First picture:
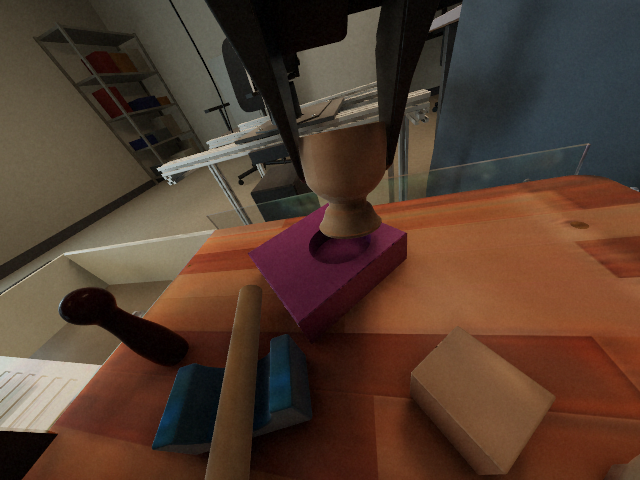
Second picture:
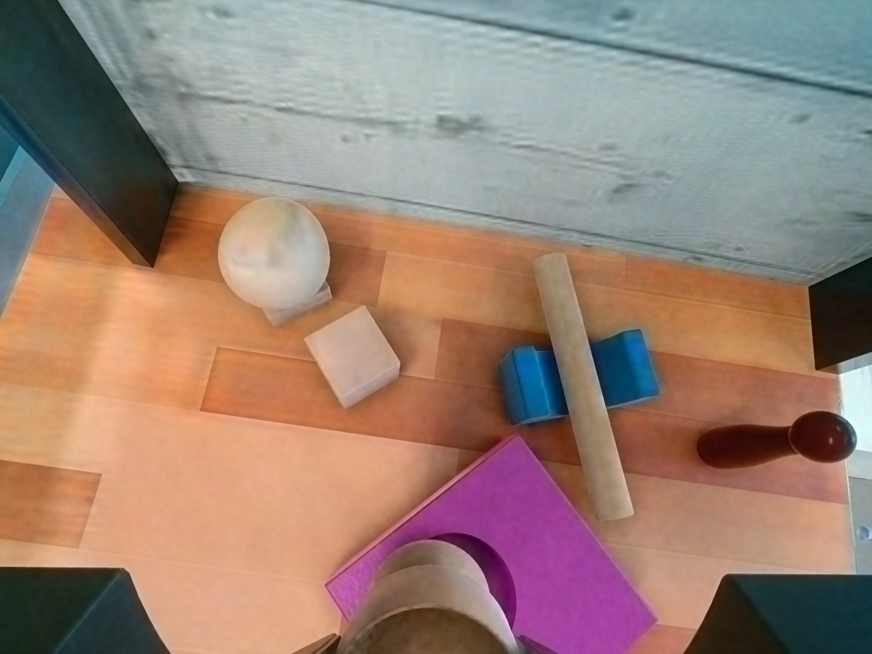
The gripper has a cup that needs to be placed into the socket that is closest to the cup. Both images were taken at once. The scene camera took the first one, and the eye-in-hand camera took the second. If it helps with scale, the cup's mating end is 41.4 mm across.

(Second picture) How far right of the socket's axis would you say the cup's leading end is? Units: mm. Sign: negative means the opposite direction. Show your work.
Leading end at [428, 600], socket at [453, 601]
Gap along the axis ≈ 13.9 mm
Pushed straight in, it lands at [425, 592]
Its miss has a component of 28.0 px left
Scale that way ≈ 2.72 px/mm
Offset = 28.0 / 2.72 = 10.3 mm
Answer: -10.3

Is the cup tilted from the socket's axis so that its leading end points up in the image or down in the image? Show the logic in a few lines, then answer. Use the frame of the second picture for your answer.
Leading end at [428, 600]
30 mm back along its center line: [428, 646]
If it were straight, that would be at [437, 622]
The difference has a component of 25.4 px down in the image
At about 3.97 px/mm, that's 25.4 / 3.97 = 6.4 mm
Its rear end leans asin(6.4 / 30) = 12° that way, so its leading end points up in the image
Answer: Up

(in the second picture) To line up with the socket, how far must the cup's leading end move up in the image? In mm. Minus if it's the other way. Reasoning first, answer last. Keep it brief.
Leading end at [428, 600], socket at [453, 601]
Gap along the axis ≈ 13.9 mm
Pushed straight in, it lands at [425, 592]
Its miss has a component of 9.4 px up in the image
Scale that way ≈ 3.03 px/mm
Offset = 9.4 / 3.03 = 3.1 mm
Answer: -3.1

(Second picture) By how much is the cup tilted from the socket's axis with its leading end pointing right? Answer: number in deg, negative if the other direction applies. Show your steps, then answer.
Leading end at [428, 600]
30 mm back along its center line: [428, 646]
If it were straight, that would be at [437, 622]
The difference has a component of 9.1 px left
At about 3.51 px/mm, that's 9.1 / 3.51 = 2.6 mm
Its rear end leans asin(2.6 / 30) = 5° that way, so its leading end points right
Answer: 5
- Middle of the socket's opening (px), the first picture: [338, 240]
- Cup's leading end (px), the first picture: [349, 225]
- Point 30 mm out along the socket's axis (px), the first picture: [329, 206]
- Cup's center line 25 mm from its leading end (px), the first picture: [346, 188]
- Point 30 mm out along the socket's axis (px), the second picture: [466, 621]
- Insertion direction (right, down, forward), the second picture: [-0.09, 0.29, 0.95]
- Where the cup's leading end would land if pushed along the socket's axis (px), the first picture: [353, 240]
